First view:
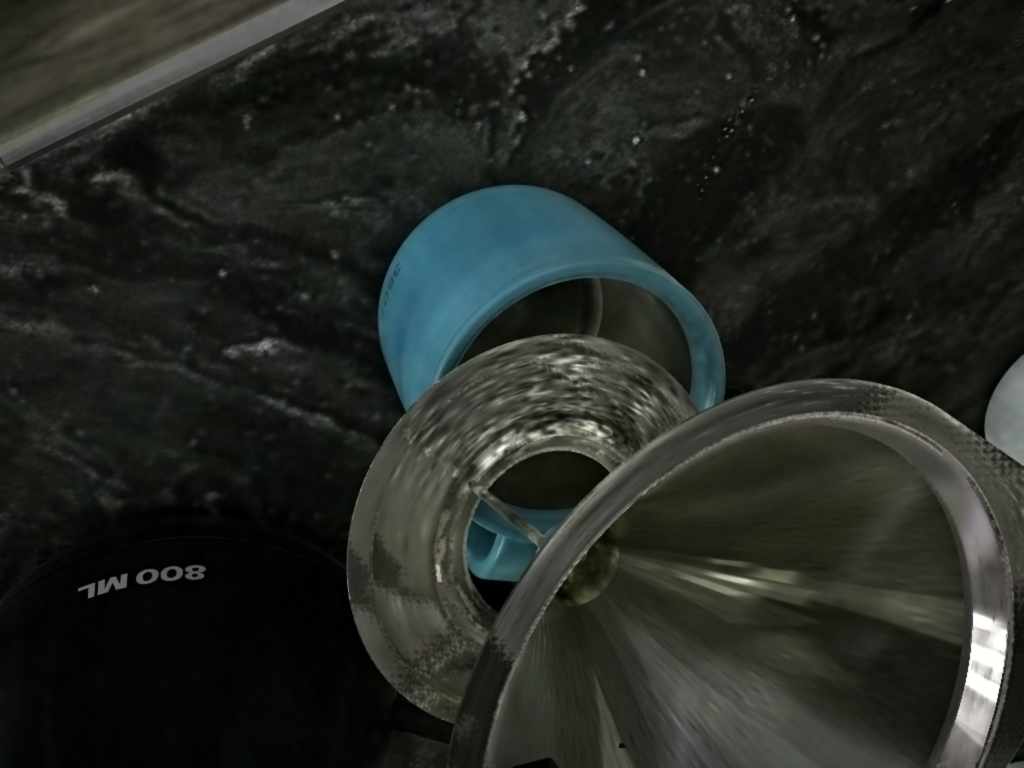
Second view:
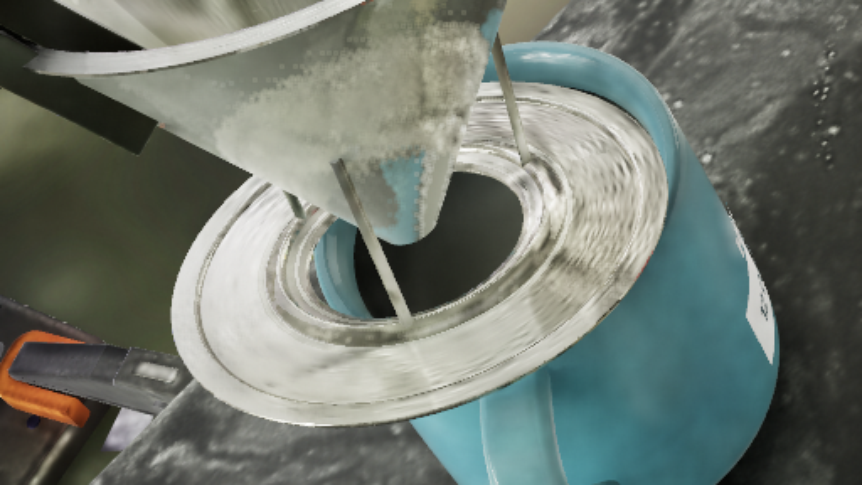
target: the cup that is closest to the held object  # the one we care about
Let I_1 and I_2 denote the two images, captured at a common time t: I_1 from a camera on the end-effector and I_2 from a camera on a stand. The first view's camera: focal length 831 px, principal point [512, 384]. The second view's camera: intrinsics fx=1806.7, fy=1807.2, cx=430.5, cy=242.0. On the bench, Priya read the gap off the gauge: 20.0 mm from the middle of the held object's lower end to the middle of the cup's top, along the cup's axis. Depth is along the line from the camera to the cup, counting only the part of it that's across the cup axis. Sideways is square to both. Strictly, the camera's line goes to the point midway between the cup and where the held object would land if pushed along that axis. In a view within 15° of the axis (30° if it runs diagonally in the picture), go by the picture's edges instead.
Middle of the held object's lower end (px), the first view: [548, 536]
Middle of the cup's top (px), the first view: [583, 414]
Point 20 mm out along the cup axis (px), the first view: [612, 452]
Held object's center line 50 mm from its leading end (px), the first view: [666, 628]
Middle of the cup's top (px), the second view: [488, 192]
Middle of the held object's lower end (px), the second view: [416, 244]
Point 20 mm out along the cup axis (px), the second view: [453, 135]
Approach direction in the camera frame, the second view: [0.38, 0.55, 0.75]
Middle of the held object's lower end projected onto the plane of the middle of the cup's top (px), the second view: [454, 299]
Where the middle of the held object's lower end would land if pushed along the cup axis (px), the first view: [525, 492]
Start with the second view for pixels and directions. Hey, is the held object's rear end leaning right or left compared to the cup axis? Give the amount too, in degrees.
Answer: Right, 10°
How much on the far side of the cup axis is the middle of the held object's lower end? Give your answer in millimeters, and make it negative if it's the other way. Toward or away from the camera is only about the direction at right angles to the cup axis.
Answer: -19
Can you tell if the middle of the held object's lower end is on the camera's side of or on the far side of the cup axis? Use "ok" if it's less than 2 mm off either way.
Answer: Camera's side
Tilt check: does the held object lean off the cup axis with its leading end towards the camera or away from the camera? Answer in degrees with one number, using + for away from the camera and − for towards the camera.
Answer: -12
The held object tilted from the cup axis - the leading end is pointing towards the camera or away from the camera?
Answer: Towards
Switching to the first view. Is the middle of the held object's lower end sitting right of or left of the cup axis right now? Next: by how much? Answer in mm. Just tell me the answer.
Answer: Left, 24 mm
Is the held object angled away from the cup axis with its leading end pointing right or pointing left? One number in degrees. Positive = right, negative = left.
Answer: -14
